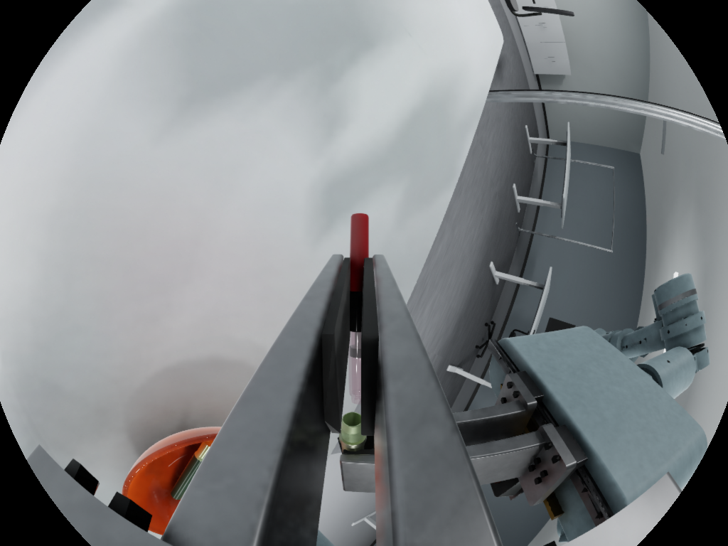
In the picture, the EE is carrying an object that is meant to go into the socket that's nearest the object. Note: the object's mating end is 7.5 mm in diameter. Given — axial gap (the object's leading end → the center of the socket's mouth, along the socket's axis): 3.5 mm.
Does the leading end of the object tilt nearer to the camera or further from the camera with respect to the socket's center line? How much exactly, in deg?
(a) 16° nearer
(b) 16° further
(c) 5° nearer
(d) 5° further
a
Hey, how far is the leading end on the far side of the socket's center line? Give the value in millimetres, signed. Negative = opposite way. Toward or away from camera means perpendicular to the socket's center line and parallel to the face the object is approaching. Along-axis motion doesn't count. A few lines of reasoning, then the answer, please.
Leading end at (358, 400), socket at (352, 419)
Gap along the axis ≈ 3.5 mm
Pushed straight in, it lands at (358, 406)
Its miss has a component of 12.4 px further from the camera
Scale that way ≈ 1.83 px/mm
Offset = 12.4 / 1.83 = 6.8 mm
Final answer: 6.8
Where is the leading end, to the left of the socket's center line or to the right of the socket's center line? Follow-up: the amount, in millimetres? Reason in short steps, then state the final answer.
Leading end at (358, 400), socket at (352, 419)
Gap along the axis ≈ 3.5 mm
Pushed straight in, it lands at (358, 406)
Its miss has a component of 6.0 px to the right
Scale that way ≈ 2.57 px/mm
Offset = 6.0 / 2.57 = 2.3 mm
Final answer: 2.3 mm right
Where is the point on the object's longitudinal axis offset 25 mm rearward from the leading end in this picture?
(358, 341)
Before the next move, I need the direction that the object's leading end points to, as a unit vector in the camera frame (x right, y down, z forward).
[-0.01, 1.00, 0.03]
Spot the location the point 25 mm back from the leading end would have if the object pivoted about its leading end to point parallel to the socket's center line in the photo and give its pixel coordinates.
(358, 350)
